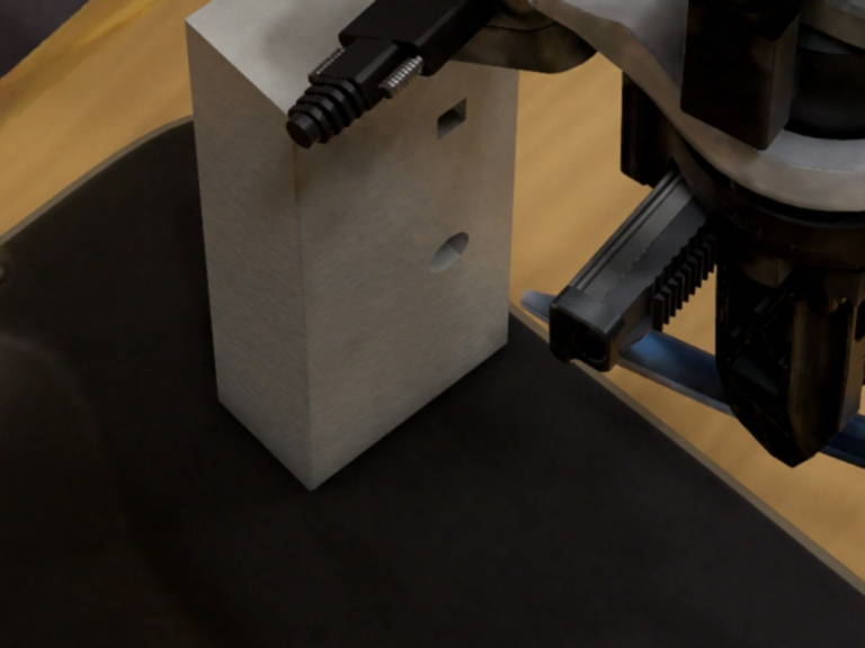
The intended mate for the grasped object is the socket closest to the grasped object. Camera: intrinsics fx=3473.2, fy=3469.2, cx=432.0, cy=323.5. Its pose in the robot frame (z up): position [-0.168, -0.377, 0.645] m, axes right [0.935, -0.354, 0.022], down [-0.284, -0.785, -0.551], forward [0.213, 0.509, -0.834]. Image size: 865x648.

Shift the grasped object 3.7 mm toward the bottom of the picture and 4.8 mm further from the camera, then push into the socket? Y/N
No. Tilt the grasped object's back end 17 deg toward the bottom of the picture and 11 deg further from the camera, pivoting on its leading end. Then make that move, and guide it straight in.

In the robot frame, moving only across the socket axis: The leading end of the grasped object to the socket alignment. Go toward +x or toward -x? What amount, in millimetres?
-x, 1.2 mm

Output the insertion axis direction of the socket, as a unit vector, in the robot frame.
[-0.36, 0.93, 0.00]

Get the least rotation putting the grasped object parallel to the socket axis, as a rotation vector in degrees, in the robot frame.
[16, 6, -11]

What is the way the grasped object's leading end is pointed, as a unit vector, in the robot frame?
[-0.51, 0.81, -0.30]

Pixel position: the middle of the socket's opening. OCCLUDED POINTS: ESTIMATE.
(449, 252)

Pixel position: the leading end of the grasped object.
(525, 298)

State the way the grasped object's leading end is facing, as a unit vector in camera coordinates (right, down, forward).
[-0.77, -0.33, 0.55]

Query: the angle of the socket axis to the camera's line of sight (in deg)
66 deg

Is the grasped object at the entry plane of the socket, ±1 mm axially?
no

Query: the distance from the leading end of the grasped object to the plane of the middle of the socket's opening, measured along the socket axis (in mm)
21.5 mm

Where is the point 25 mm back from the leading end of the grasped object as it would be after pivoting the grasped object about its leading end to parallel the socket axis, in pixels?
(610, 377)

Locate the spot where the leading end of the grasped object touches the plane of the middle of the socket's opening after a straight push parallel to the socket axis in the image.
(454, 232)
